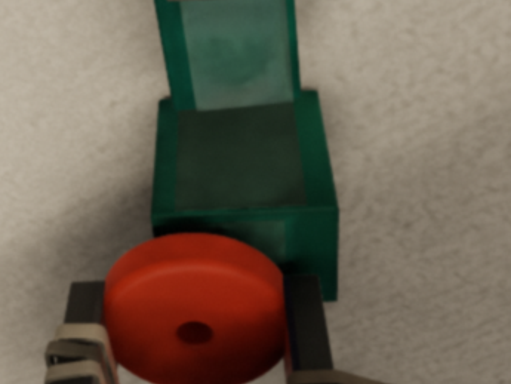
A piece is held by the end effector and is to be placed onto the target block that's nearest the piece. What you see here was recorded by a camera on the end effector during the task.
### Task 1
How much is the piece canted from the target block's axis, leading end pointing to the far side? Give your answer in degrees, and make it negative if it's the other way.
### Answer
+0.4

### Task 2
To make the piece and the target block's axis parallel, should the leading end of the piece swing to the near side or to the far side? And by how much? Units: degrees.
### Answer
Near side, 0.4°

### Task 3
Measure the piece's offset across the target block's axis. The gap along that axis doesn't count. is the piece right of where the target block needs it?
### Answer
no

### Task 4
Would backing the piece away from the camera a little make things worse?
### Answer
Yes

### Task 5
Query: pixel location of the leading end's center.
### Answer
(195, 296)

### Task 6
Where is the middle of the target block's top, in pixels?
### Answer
(246, 265)

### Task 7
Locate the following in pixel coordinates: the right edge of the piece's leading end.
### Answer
(290, 297)

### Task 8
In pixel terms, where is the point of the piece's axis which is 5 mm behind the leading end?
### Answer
(195, 316)

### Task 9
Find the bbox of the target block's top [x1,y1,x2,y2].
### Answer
[150, 211, 338, 313]

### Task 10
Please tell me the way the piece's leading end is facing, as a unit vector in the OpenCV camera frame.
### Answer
[0.07, -0.58, 0.81]

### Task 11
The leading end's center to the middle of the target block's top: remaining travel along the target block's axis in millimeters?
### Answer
4.5 mm

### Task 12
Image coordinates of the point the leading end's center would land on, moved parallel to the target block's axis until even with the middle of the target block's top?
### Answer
(195, 279)

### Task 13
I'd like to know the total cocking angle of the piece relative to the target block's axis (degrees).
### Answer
0.8°
